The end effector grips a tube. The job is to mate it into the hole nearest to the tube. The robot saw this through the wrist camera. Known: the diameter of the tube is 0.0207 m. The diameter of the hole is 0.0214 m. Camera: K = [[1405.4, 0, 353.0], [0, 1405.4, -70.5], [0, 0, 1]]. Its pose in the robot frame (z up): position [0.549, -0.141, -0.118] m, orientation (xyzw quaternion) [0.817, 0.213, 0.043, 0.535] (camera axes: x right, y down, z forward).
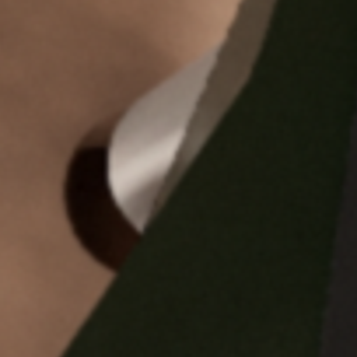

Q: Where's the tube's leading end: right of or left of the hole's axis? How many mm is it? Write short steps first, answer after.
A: Leading end at (190, 165), hole at (150, 191)
Gap along the axis ≈ 1.5 mm
Pushed straight in, it lands at (186, 167)
Its miss has a component of 34.9 px right
Scale that way ≈ 7.77 px/mm
Offset = 34.9 / 7.77 = 4.5 mm
Final answer: 4.5 mm right
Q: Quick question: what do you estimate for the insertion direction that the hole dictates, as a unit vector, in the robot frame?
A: [0.00, -1.00, 0.00]
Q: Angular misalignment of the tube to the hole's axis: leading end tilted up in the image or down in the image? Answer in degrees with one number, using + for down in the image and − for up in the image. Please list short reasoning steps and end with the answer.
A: Leading end at (190, 165)
10 mm back along its center line: (210, 152)
If it were straight, that would be at (214, 148)
The difference has a component of 4.3 px down in the image
At about 8.31 px/mm, that's 4.3 / 8.31 = 0.5 mm
Its rear end leans asin(0.5 / 10) = 3° that way, so its leading end points up in the image
Final answer: -3
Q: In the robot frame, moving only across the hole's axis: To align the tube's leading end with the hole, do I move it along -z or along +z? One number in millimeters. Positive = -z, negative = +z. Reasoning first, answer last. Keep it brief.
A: Move right ≈ -4.5 mm, along [0.99, 0.00, -0.17]
Move down in the image ≈ 3.4 mm, along [0.17, 0.00, 0.99]
z: -4.5 × -0.17 + 3.4 × 0.99 = 4.1 mm
Final answer: -4.1
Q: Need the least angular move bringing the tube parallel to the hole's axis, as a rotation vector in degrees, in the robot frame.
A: [-3, 0, -2]
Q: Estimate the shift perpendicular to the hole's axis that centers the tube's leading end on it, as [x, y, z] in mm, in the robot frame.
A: [-3.8, 0.0, 4.1]
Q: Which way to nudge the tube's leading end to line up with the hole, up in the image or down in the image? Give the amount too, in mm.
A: 3.4 mm down
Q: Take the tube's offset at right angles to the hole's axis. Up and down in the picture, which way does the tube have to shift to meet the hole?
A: Down
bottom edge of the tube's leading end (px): (185, 249)
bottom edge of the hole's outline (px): (145, 280)
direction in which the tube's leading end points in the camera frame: [-0.34, 0.30, 0.89]
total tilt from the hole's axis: 4 deg
